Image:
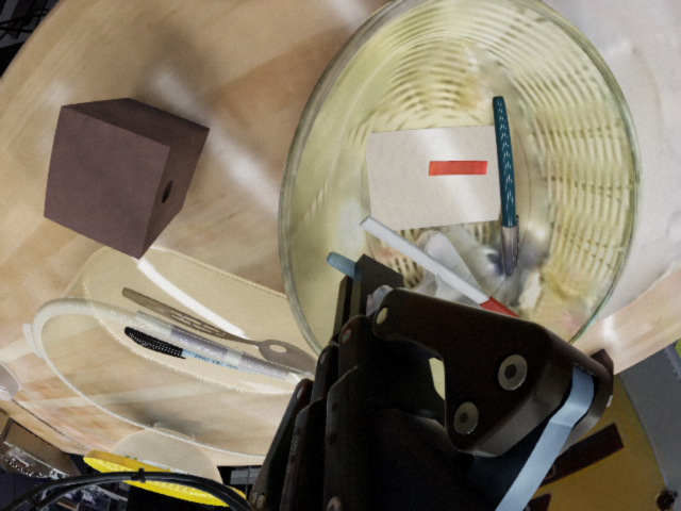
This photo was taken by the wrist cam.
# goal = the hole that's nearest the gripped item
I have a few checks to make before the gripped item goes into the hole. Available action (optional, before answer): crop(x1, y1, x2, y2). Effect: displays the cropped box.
crop(140, 90, 420, 370)
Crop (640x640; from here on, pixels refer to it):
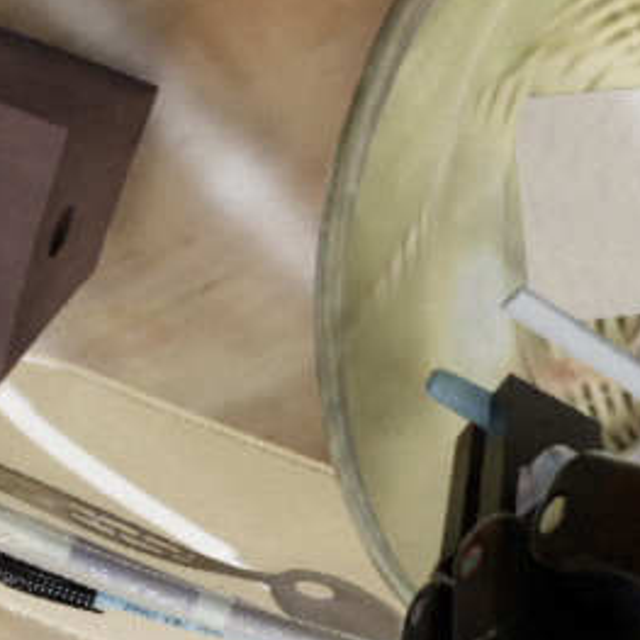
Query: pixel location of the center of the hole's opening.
[61, 231]
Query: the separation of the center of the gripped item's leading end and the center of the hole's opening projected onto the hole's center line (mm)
72.8 mm
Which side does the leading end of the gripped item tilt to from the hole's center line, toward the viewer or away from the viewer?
Away
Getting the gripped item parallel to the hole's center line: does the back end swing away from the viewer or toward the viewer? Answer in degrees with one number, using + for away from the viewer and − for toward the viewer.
+6
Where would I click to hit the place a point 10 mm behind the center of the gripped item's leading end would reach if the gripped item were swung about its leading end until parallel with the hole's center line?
[476, 397]
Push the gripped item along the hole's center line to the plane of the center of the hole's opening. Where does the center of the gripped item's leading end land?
[58, 229]
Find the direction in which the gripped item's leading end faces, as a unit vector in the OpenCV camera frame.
[-0.86, -0.47, -0.20]
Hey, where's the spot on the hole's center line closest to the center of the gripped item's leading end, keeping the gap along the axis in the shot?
[425, 377]
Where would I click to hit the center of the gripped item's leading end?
[429, 378]
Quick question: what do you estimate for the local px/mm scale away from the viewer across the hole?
1.2
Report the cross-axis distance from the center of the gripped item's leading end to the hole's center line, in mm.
3.0 mm
